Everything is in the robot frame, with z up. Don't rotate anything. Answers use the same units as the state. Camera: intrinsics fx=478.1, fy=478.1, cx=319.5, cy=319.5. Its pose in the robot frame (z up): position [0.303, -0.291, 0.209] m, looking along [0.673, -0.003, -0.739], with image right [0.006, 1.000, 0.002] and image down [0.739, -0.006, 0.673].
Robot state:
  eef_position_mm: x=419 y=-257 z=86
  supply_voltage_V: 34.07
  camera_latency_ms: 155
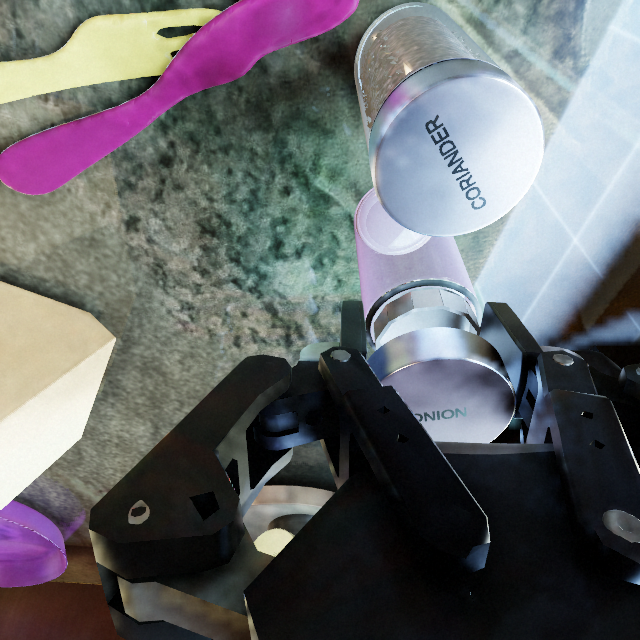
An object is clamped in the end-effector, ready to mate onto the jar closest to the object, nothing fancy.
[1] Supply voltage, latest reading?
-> 34.07 V

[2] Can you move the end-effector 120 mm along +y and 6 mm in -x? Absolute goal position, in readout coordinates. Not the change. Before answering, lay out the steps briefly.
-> Now at x=419 y=-257 z=86
Move by x=-6 y=120 z=0
x: 419 - 6 = 413
y: -257 + 120 = -137
z: 86 + 0 = 86
Answer: x=413 y=-137 z=86
